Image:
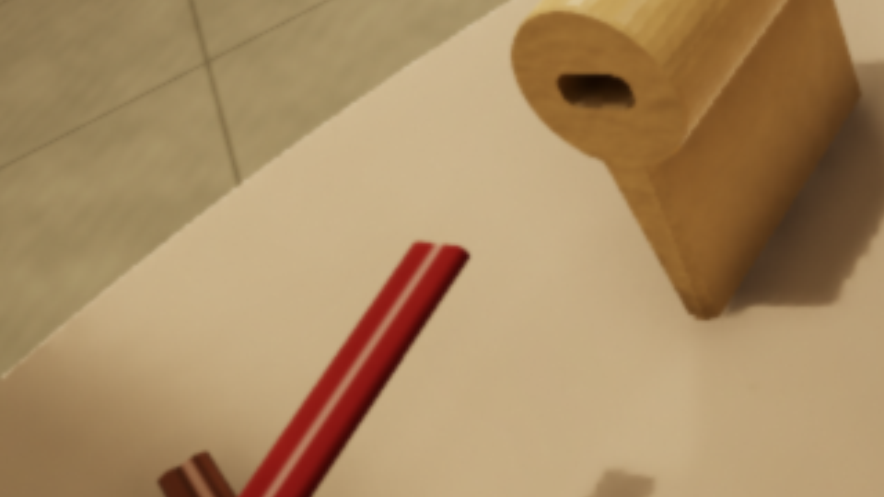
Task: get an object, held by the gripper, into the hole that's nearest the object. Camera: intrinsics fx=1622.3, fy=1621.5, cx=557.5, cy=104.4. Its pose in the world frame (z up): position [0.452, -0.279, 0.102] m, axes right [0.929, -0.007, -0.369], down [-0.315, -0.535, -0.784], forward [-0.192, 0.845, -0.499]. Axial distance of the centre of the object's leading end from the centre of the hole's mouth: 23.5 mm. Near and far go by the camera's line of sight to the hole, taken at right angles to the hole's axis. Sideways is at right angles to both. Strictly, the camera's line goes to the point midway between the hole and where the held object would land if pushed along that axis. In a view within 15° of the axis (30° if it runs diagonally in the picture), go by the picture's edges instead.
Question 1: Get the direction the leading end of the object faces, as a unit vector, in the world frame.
[0.55, 0.83, 0.10]
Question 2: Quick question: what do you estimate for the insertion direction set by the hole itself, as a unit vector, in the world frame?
[0.55, 0.83, 0.00]
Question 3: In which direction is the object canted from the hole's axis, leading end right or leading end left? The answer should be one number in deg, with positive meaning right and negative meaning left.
-4.7
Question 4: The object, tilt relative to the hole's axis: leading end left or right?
Left
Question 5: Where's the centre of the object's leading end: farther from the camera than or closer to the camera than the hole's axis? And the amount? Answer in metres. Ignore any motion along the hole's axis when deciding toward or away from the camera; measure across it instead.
0.0009 m closer
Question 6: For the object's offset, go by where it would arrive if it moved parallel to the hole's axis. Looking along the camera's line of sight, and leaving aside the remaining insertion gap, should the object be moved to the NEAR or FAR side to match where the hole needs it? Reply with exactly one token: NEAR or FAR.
FAR
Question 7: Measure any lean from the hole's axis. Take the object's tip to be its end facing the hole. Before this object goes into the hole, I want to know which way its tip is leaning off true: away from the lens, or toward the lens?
Toward the lens
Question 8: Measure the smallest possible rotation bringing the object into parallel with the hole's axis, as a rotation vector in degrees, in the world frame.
[-5, 3, 0]
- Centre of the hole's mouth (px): (595, 91)
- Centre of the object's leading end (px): (441, 250)
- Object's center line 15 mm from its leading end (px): (342, 396)
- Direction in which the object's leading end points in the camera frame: [0.47, -0.70, 0.54]
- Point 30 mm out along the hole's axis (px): (409, 323)
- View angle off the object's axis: 63.6°
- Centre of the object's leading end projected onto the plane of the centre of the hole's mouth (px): (584, 74)
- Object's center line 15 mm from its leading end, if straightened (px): (332, 383)
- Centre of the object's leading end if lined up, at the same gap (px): (453, 267)
